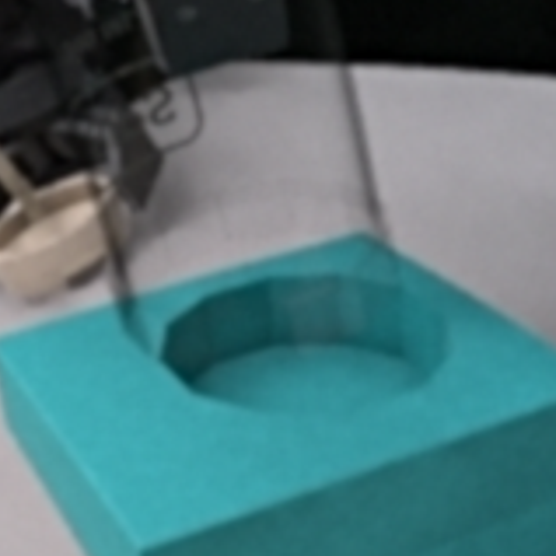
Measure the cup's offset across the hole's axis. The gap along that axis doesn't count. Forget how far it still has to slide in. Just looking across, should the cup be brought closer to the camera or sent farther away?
closer

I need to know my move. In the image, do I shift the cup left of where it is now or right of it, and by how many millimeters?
Right of it, 11 mm

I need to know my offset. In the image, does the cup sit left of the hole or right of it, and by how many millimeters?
Left of it, 11 mm

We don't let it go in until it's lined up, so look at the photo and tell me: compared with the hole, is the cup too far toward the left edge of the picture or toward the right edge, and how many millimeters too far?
Toward the left edge, 11 mm

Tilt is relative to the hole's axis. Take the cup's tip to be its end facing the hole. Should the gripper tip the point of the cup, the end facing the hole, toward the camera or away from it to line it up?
Toward the camera

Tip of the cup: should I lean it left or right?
Left.

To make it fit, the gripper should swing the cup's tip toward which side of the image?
Left

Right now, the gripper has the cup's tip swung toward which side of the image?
Right
